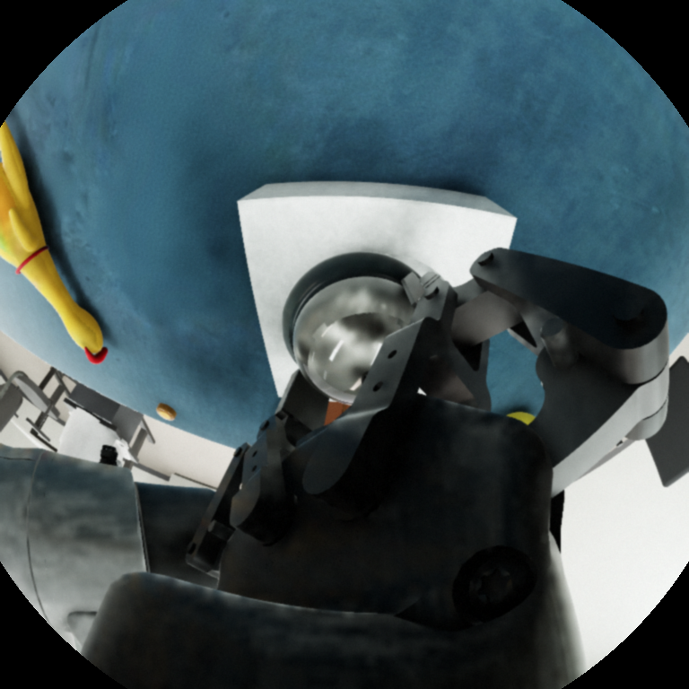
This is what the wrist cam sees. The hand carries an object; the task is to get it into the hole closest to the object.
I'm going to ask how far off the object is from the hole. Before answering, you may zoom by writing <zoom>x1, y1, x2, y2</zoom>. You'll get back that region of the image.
<zoom>140, 130, 530, 520</zoom>
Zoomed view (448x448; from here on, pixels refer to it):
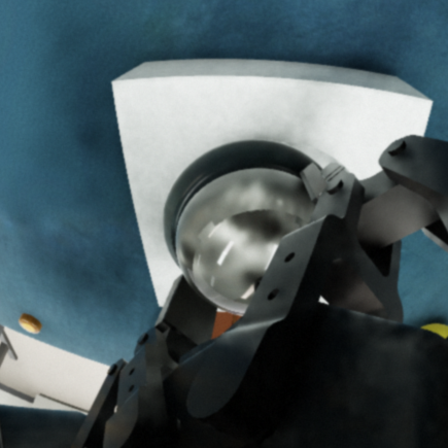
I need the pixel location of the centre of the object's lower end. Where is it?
(252, 225)
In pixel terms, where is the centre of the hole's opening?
(279, 222)
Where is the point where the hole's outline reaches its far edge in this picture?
(276, 280)
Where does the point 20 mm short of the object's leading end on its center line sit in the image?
(257, 250)
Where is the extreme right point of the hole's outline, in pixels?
(362, 223)
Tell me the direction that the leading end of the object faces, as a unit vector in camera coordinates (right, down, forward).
[-0.04, -0.56, 0.83]
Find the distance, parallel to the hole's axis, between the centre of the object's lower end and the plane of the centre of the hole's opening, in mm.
8.0 mm
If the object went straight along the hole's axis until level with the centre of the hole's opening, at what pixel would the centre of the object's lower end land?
(253, 215)
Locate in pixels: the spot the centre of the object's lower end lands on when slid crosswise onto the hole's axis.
(279, 232)
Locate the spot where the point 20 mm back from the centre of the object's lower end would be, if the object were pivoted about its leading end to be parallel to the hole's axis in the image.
(250, 255)
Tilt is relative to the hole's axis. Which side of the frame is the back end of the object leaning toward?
Right
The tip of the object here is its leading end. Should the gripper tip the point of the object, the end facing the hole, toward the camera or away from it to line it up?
Toward the camera
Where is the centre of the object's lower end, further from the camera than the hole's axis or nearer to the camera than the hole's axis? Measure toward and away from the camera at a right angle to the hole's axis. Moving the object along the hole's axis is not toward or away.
nearer
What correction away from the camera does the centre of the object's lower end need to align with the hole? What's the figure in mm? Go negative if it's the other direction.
4.1
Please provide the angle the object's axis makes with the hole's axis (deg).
11
